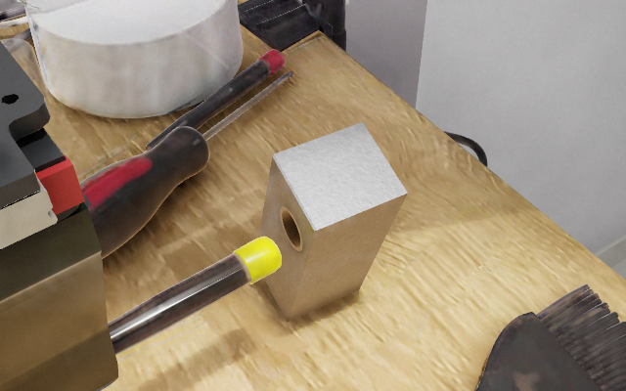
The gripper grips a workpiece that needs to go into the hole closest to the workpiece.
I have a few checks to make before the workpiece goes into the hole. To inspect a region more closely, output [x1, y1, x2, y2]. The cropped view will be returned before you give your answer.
[130, 130, 390, 390]
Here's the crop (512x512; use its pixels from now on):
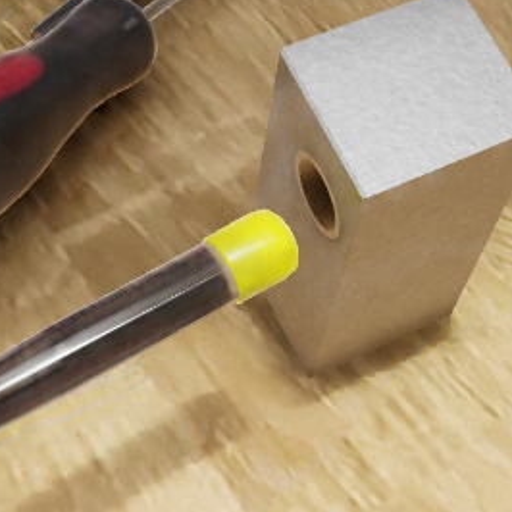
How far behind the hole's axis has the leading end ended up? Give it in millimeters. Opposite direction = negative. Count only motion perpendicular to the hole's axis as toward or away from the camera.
-4.8
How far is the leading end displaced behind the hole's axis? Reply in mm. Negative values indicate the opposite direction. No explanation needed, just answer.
-4.8
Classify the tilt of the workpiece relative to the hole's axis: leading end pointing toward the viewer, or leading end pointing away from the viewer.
away
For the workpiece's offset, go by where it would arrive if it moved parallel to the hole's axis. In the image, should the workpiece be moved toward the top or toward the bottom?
Top
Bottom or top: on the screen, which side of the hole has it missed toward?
bottom
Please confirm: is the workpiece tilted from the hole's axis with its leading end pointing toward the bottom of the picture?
no
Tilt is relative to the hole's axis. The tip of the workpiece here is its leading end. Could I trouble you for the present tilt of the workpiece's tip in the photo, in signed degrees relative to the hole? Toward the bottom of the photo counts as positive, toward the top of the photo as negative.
-6.0°
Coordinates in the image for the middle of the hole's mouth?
(316, 194)
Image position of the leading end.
(284, 236)
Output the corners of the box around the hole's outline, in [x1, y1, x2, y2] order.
[298, 158, 335, 231]
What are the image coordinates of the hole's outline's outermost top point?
(302, 158)
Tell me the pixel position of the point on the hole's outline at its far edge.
(306, 199)
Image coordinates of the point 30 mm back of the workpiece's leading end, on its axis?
(97, 338)
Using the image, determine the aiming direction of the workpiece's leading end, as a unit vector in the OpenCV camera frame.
[0.81, -0.42, 0.41]
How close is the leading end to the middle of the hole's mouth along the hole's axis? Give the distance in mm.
8.3 mm
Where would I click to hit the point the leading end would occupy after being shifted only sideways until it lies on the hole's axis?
(266, 215)
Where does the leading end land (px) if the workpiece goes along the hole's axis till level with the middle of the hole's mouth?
(335, 215)
